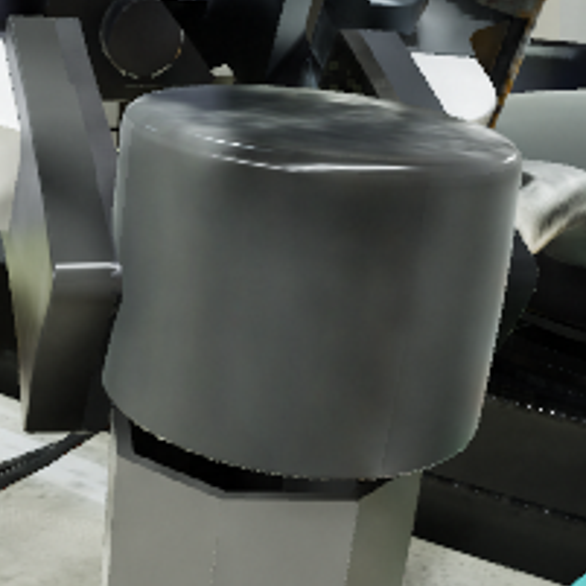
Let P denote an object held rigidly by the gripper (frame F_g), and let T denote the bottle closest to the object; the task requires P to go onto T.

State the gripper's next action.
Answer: Swing the object's tail end 2.6 deg left and 2.9 deg farther from the camera, pivoting on its lower end. Move the object 1.9 mm left and 1.6 mm closer to the camera. Then guide it straight on.
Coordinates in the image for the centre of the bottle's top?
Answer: (263, 432)
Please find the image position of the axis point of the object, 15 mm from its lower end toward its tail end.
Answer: (312, 227)
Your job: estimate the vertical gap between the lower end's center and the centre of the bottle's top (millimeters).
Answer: 3.4
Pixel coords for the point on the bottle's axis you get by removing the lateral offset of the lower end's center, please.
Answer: (267, 396)
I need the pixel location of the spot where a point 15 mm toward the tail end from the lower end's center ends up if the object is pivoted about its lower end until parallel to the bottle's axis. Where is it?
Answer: (304, 224)
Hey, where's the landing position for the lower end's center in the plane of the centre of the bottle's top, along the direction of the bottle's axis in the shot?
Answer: (285, 427)
